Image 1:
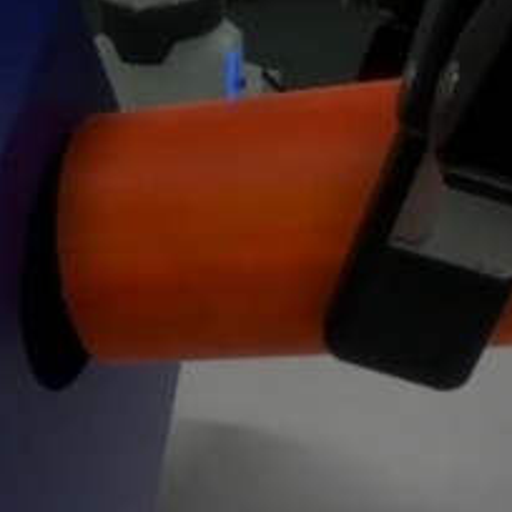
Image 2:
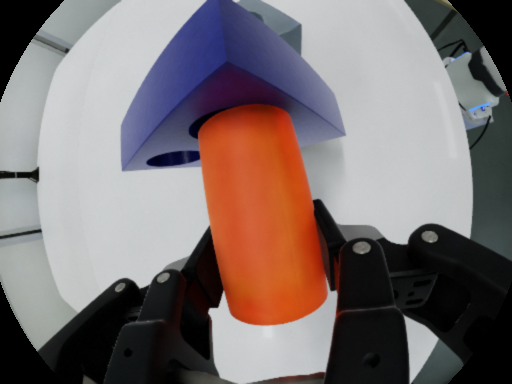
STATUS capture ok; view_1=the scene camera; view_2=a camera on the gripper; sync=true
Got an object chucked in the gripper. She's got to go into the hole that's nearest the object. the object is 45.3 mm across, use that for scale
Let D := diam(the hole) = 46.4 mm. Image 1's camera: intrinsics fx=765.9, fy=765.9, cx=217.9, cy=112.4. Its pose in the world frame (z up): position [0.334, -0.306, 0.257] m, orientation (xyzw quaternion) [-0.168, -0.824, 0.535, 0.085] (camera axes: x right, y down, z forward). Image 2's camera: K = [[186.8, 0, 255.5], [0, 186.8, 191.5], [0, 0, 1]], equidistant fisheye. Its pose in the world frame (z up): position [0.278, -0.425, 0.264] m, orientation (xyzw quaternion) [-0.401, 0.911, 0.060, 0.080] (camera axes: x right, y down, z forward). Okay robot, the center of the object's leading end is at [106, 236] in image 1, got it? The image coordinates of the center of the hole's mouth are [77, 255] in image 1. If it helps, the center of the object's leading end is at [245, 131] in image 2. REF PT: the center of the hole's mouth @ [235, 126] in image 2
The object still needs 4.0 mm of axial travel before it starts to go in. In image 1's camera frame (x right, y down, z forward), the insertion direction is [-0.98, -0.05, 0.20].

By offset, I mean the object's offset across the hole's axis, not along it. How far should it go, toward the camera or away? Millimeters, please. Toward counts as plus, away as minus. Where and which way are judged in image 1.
+3.2 mm
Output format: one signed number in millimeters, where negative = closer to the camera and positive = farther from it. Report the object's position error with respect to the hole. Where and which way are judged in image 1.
3.2
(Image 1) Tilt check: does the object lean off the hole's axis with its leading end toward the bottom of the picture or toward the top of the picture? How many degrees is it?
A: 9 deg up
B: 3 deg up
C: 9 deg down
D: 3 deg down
C
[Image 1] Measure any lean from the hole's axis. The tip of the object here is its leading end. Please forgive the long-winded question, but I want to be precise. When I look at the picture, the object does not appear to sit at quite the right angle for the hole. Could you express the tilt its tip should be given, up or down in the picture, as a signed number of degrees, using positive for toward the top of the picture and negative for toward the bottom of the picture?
+9°
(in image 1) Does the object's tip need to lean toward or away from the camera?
It needs to lean toward the camera.
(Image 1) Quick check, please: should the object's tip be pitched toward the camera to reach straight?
Yes
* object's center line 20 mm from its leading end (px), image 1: [211, 227]
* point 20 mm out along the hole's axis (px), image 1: [184, 264]
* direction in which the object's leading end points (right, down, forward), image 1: [-0.97, 0.11, 0.20]
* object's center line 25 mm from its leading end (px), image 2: [255, 180]
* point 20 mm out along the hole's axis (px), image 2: [241, 165]
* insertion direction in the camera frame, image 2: [-0.17, -0.99, -0.01]
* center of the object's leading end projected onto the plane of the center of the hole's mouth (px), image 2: [244, 123]
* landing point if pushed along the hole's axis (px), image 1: [86, 234]
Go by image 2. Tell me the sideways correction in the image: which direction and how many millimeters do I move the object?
Left, 4.4 mm
